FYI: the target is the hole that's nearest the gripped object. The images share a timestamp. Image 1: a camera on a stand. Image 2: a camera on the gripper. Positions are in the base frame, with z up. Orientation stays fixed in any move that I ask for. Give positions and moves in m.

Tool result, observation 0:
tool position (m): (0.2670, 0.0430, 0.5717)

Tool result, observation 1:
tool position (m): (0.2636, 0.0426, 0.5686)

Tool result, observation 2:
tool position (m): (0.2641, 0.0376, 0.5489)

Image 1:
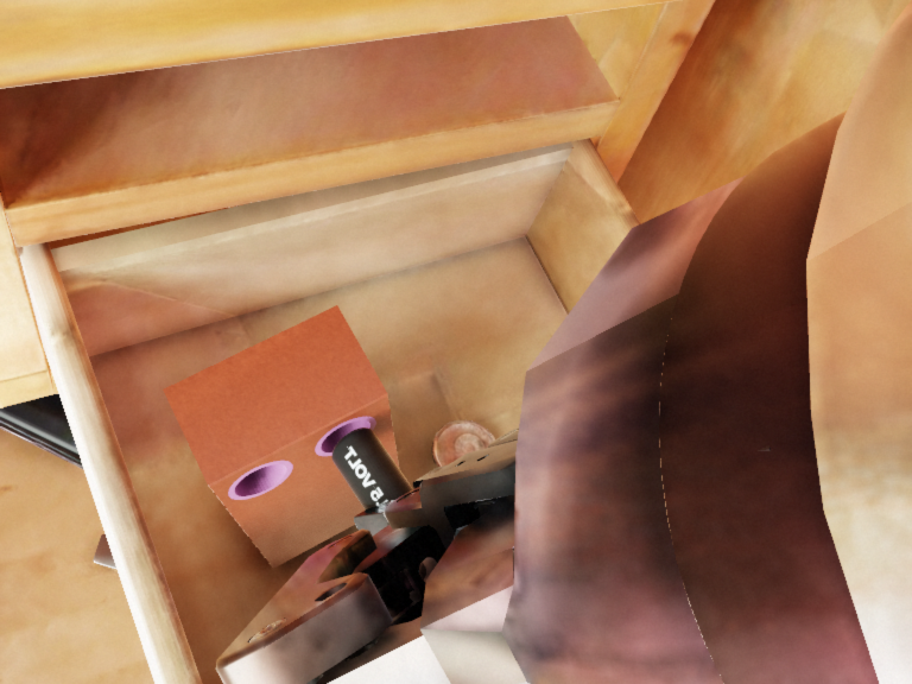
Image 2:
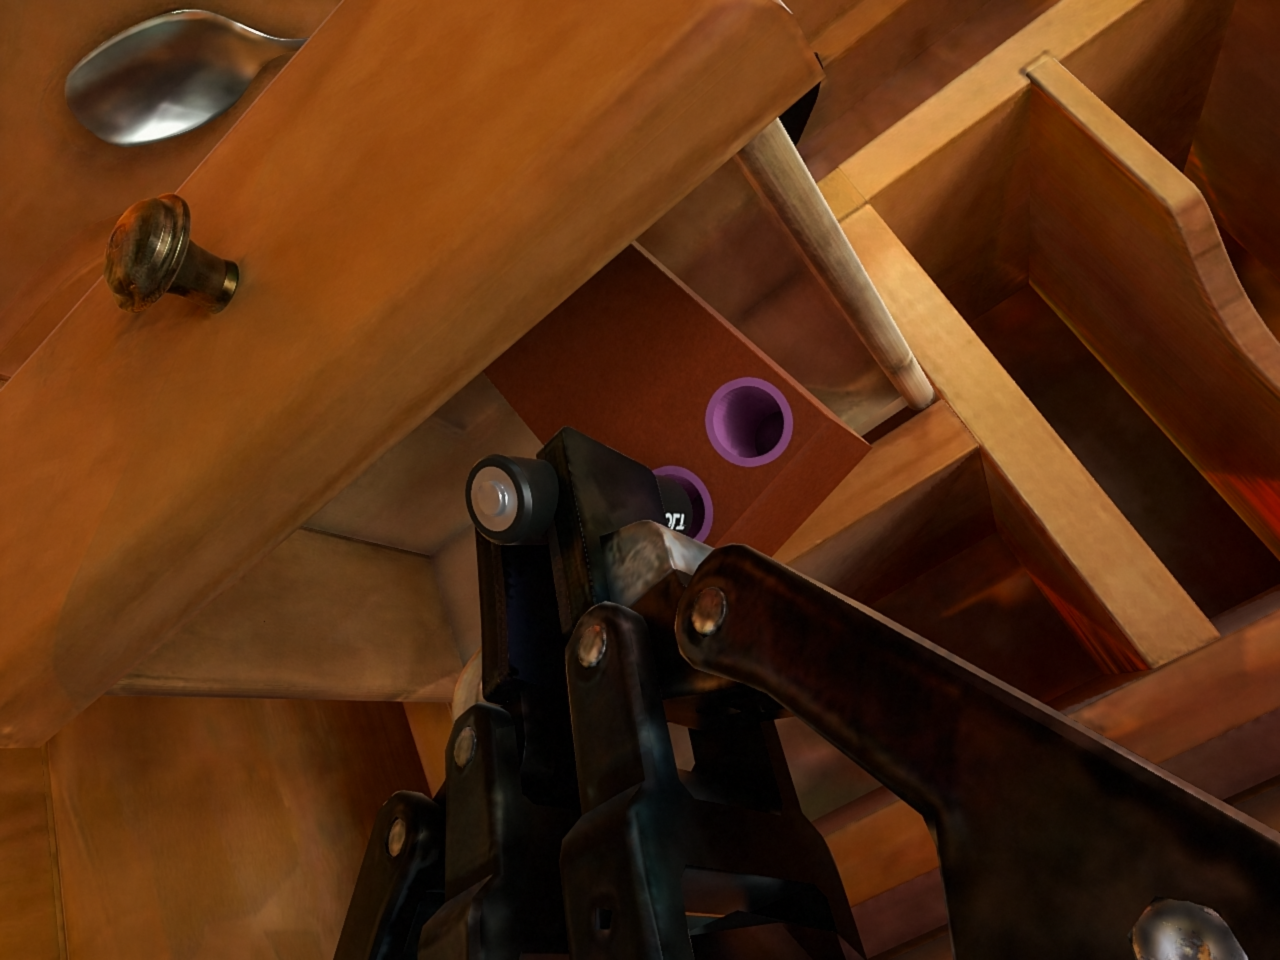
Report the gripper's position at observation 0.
(0.2670, 0.0430, 0.5717)
